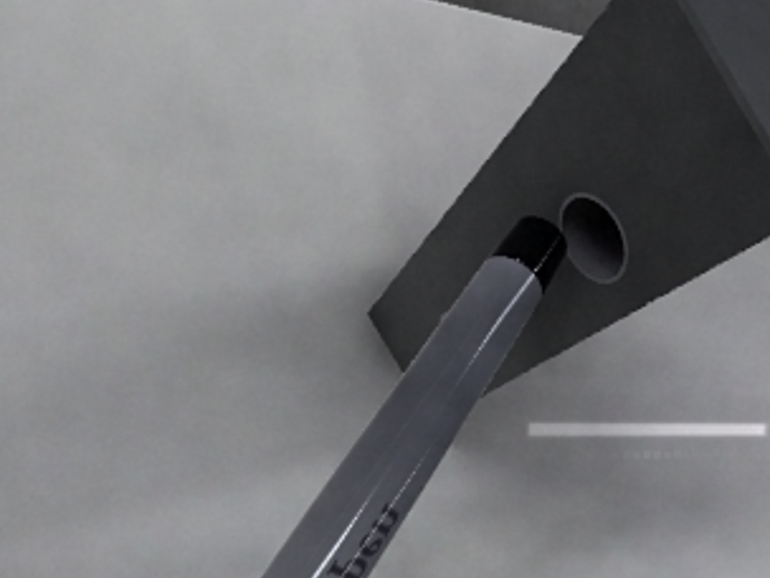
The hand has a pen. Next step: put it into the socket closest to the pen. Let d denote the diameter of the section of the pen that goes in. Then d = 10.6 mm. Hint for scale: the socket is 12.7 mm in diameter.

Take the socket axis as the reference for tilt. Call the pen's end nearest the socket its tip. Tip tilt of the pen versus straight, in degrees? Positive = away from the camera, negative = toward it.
+7°
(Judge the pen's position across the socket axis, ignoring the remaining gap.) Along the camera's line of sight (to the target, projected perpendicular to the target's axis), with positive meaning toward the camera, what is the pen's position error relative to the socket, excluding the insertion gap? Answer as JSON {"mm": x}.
{"mm": -4.4}
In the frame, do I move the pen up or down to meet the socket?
down
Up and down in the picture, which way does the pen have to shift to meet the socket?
Down
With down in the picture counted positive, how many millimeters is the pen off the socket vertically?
-3.9 mm
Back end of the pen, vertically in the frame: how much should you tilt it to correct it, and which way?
22°, up
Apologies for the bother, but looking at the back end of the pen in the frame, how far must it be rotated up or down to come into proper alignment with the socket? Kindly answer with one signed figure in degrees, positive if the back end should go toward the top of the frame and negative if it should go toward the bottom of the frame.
+22°
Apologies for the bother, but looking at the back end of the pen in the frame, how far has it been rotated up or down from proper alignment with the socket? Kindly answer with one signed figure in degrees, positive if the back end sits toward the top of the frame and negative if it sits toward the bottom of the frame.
-22°
